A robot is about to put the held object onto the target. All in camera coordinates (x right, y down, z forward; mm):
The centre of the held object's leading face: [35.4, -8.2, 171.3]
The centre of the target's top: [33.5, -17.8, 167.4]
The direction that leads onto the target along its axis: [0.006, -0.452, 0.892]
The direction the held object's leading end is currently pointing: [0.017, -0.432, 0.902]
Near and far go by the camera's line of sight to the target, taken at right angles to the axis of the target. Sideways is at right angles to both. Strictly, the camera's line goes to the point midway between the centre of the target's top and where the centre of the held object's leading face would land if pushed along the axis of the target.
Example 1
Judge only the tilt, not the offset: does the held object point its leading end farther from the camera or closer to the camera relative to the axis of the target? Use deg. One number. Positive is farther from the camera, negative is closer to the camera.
1.4
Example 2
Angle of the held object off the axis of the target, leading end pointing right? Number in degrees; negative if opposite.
-0.1
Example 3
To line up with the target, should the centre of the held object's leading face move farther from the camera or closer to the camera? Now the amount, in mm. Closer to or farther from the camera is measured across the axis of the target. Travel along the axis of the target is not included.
closer, 10.0 mm
